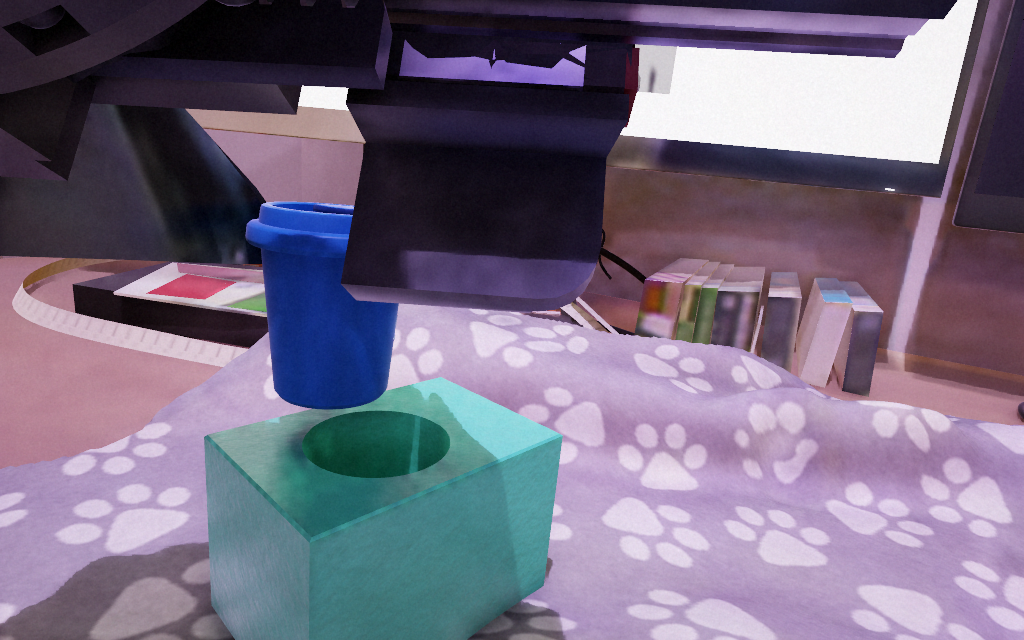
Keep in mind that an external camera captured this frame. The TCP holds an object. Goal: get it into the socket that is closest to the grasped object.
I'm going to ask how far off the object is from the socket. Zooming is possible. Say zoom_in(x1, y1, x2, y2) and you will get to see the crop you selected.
zoom_in(110, 160, 520, 570)
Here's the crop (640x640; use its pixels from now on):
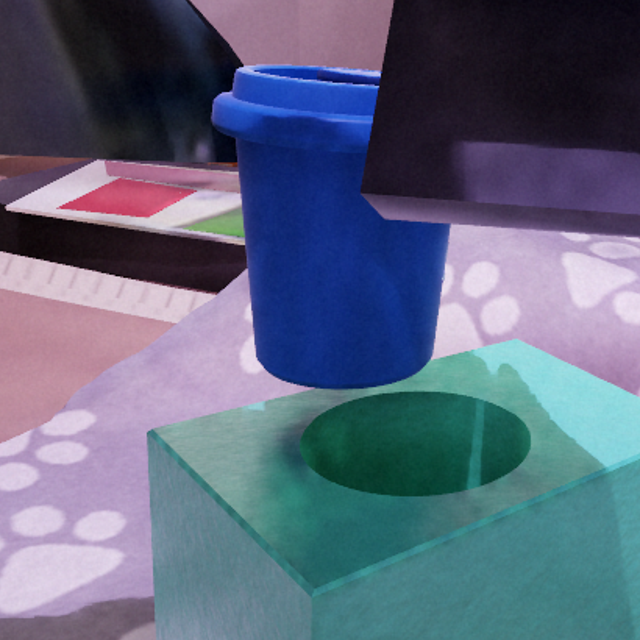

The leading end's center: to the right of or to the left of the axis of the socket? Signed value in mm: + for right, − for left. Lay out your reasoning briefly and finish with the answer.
Leading end at (346, 358), socket at (418, 437)
Gap along the axis ≈ 7.9 mm
Pushed straight in, it lands at (346, 404)
Its miss has a component of 73.7 px left
Scale that way ≈ 6.57 px/mm
Offset = 73.7 / 6.57 = 11.2 mm
=> -11.2

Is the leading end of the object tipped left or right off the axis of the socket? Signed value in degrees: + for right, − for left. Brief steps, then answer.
Leading end at (346, 358)
30 mm back along its center line: (351, 174)
If it were straight, that would be at (349, 174)
The difference has a component of 1.4 px right
At about 6.87 px/mm, that's 1.4 / 6.87 = 0.2 mm
Its tail end leans asin(0.2 / 30) = 0° that way
=> 0

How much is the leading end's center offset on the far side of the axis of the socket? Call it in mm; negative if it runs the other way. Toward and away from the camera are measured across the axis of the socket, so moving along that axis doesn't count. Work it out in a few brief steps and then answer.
Leading end at (346, 358), socket at (418, 437)
Gap along the axis ≈ 7.9 mm
Pushed straight in, it lands at (346, 404)
Its miss has a component of 34.7 px to the far side
Scale that way ≈ 2.82 px/mm
Offset = 34.7 / 2.82 = 12.3 mm
=> 12.3
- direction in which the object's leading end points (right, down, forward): [-0.10, 0.97, 0.24]
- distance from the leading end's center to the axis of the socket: 16.7 mm
